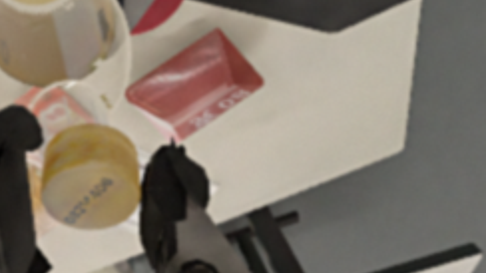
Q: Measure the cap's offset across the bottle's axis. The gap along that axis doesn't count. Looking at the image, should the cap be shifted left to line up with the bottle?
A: Yes
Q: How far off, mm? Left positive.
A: -3 mm
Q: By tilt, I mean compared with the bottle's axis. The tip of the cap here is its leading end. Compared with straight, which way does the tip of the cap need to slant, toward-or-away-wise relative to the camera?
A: Toward the camera
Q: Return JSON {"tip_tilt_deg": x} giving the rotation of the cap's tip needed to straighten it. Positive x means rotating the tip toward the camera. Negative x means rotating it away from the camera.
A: {"tip_tilt_deg": 3}
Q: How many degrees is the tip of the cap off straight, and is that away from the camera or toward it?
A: 3°, away from the camera
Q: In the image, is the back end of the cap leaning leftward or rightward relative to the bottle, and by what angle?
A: Leftward, 9°
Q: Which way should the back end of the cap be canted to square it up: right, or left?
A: It should be canted right.
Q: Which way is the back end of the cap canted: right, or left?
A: It's canted left.
